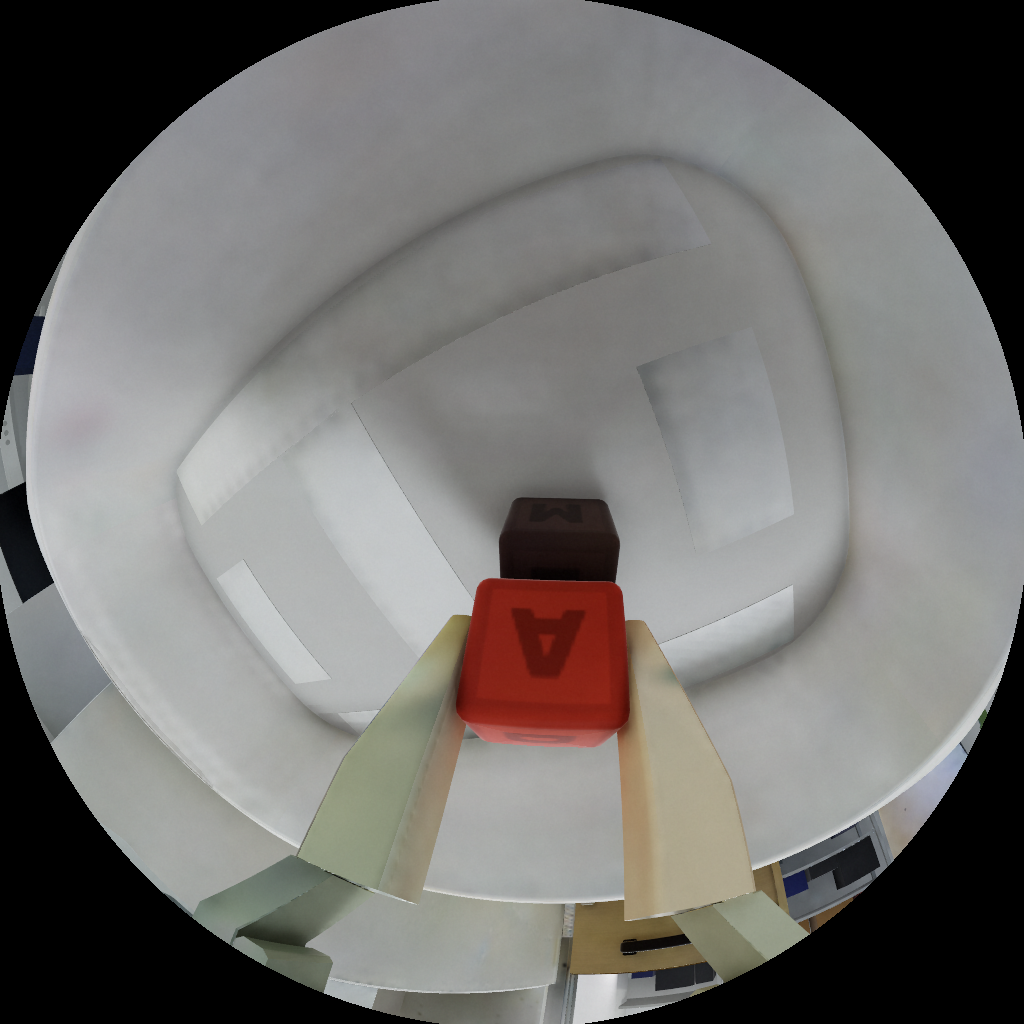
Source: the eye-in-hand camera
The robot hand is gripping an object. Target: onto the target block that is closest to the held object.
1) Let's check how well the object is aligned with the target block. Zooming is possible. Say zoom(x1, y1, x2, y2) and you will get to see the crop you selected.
zoom(370, 440, 700, 770)
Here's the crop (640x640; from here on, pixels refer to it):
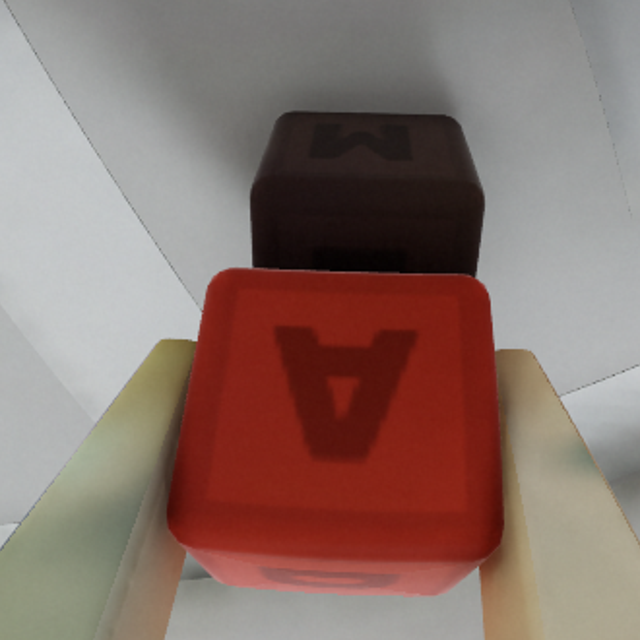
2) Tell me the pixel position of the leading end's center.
(347, 330)
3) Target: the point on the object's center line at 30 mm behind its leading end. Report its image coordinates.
(334, 545)
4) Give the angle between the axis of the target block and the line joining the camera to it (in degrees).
33.9°
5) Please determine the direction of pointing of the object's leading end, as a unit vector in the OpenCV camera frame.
[0.10, -0.71, 0.70]
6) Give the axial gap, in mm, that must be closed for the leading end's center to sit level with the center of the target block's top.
9 mm
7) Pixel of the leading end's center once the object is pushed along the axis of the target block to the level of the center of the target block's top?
(349, 294)
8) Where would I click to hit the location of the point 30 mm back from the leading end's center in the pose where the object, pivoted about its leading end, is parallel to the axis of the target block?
(334, 500)
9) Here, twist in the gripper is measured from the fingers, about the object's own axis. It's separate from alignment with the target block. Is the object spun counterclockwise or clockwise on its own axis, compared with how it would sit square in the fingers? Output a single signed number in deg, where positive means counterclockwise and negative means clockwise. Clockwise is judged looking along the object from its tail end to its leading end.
-0.4
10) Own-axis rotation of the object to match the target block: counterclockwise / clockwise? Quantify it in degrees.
counterclockwise, 0.1°
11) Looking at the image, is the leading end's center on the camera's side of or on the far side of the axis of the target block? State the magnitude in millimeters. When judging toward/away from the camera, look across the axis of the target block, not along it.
far side, 1 mm
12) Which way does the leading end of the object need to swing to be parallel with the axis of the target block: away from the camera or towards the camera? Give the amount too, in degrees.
away, 23.8°
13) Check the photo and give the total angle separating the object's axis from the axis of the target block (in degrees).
23.8°
